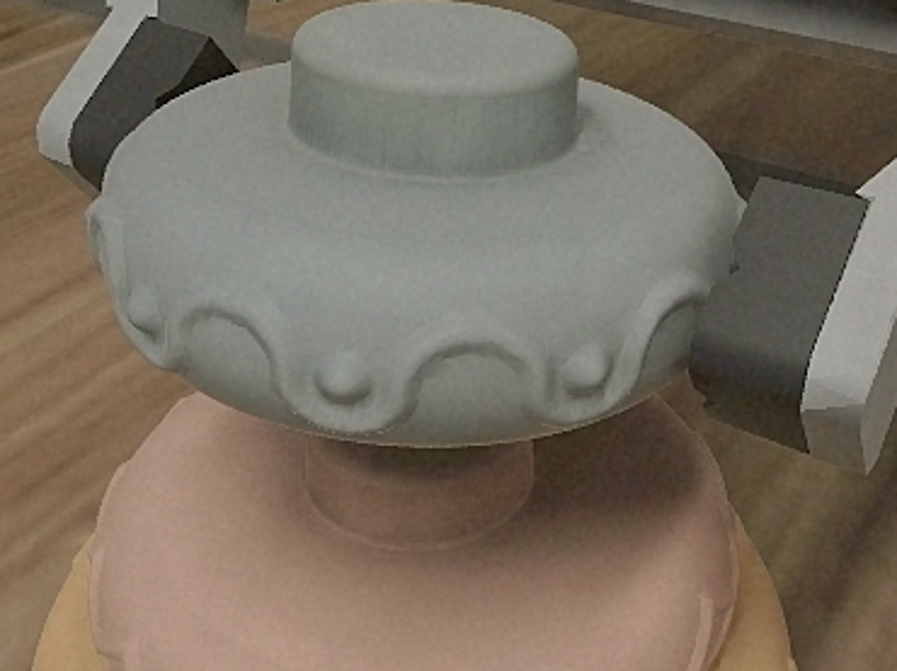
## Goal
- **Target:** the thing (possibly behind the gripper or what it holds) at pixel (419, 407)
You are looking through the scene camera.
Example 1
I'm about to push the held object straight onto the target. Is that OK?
No. Tilt the held object's rear end 3 deg left and 4 deg toward the camera, pivoting on its bottom. Move the held object 9.5 mm away from the camera. Then guide it straight on.
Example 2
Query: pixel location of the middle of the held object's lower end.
(427, 294)
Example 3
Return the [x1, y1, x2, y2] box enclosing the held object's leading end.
[136, 184, 704, 461]
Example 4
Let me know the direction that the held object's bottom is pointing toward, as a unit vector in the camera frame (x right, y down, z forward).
[-0.08, 0.91, 0.41]
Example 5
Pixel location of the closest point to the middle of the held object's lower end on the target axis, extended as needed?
(415, 247)
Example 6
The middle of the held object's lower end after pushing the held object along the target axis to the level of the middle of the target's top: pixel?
(429, 461)
